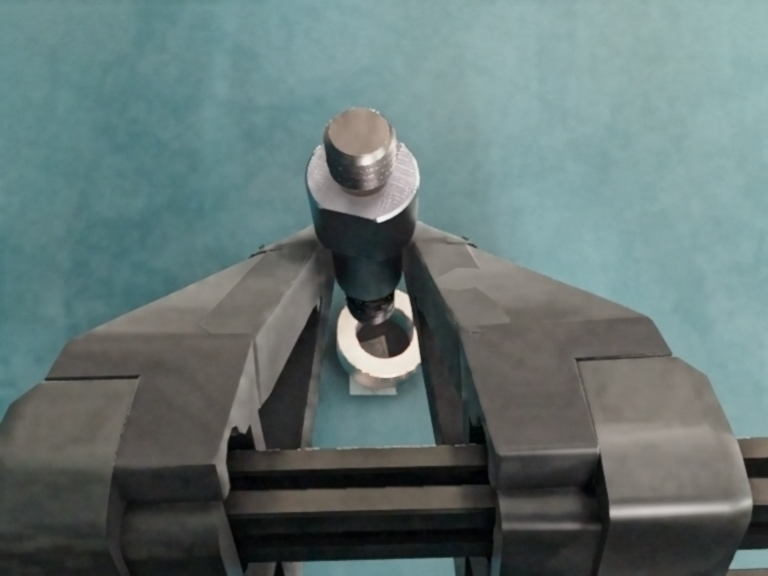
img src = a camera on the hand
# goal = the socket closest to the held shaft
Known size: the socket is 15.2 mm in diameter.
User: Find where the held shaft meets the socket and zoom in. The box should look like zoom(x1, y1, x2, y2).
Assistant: zoom(260, 230, 440, 410)
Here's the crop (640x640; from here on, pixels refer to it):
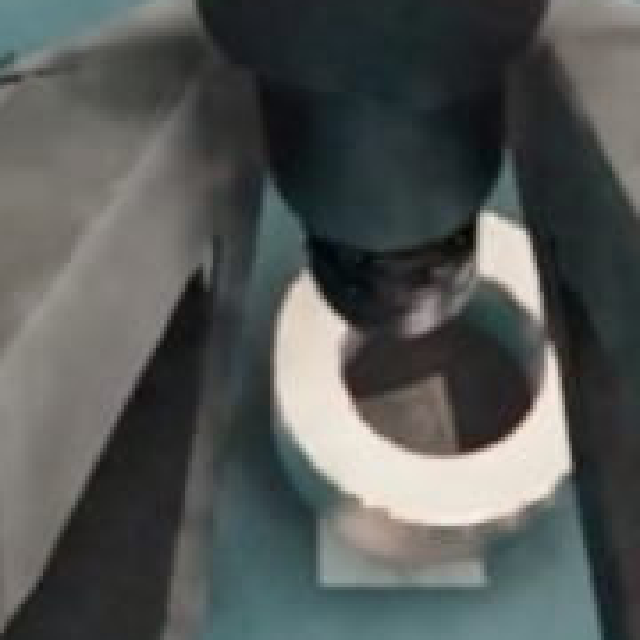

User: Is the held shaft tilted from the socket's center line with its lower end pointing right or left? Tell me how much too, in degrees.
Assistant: 4.1 deg right

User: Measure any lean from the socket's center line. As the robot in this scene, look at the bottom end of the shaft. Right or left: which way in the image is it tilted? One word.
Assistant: right

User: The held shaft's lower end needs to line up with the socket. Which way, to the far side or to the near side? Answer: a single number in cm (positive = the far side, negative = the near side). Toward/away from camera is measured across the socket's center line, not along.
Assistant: 0.0
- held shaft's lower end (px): [396, 269]
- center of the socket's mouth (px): [442, 360]
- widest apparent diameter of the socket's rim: 207 px
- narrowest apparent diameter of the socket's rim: 190 px
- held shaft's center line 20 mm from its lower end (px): [386, 133]
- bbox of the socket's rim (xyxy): [339, 265, 545, 458]
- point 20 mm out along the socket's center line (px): [460, 246]
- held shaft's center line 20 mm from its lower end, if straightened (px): [410, 134]
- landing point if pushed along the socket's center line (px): [386, 359]
